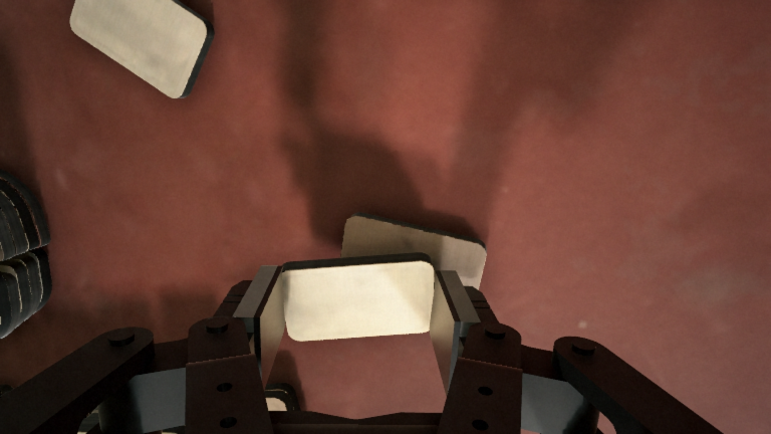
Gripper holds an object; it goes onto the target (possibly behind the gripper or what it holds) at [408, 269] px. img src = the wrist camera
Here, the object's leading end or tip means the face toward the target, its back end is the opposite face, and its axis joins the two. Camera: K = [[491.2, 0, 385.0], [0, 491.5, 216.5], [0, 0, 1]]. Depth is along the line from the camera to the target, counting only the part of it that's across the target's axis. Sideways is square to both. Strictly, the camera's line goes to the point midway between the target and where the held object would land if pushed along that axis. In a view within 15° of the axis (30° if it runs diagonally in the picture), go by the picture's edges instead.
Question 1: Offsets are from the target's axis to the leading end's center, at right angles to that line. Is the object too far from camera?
Yes
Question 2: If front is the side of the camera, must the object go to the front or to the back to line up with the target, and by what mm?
To the front, 11.2 mm.
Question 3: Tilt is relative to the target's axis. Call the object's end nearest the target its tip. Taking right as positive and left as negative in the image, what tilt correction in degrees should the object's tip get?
20°
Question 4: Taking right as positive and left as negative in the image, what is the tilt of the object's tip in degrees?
-20°
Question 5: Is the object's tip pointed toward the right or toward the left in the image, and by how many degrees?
Toward the left, 20°
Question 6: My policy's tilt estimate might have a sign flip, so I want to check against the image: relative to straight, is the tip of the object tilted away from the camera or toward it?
The tip is tilted toward the camera.
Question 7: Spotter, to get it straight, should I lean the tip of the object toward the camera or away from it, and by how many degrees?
Away from the camera, 6°
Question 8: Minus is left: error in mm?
-9.8 mm
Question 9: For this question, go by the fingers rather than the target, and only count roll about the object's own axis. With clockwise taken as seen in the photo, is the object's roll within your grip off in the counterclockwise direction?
Yes
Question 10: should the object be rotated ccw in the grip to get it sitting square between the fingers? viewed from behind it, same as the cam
no
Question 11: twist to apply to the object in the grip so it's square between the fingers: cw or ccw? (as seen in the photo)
cw
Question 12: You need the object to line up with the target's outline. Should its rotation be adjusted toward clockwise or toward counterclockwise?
It should be adjusted toward clockwise.
